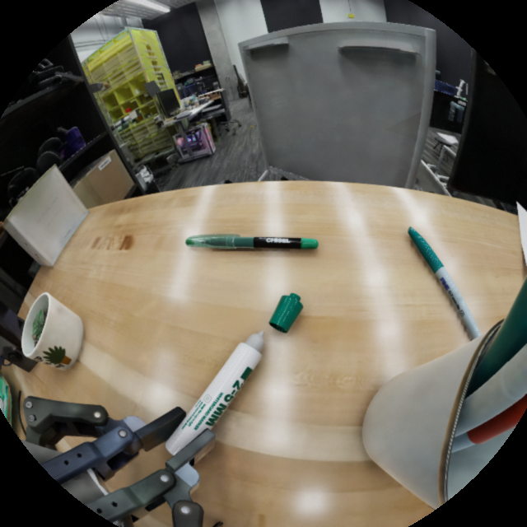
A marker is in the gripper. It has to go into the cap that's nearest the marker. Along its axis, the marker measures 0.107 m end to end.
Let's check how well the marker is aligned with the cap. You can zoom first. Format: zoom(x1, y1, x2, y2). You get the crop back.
zoom(210, 290, 310, 390)
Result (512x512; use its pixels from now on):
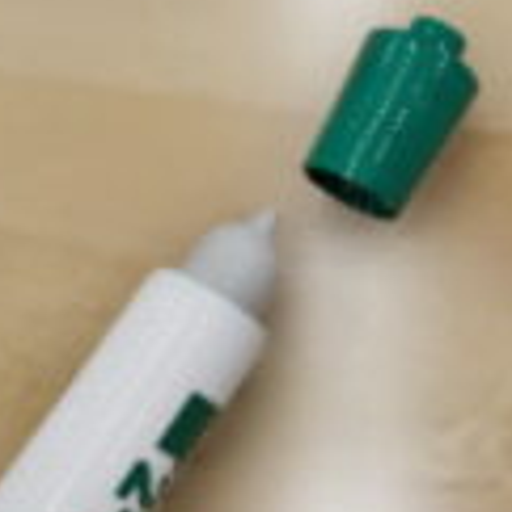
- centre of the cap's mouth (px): [349, 193]
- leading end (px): [274, 209]
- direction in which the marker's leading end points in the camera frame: [0.53, -0.70, 0.49]
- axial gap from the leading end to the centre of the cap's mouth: 6.7 mm
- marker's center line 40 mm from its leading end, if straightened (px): [116, 459]
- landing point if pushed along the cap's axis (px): [299, 169]
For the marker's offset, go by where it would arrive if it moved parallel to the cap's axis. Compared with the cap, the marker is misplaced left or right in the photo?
Left
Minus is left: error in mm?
-7.5 mm
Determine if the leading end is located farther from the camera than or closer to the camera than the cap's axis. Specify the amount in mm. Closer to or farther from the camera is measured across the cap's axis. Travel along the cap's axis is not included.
Hard to tell from this view: probably between 7.0 mm closer and 5.0 mm farther. I'd look again from closer, or from another side.
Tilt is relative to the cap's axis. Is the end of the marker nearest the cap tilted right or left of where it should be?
right
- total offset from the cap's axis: 7.8 mm
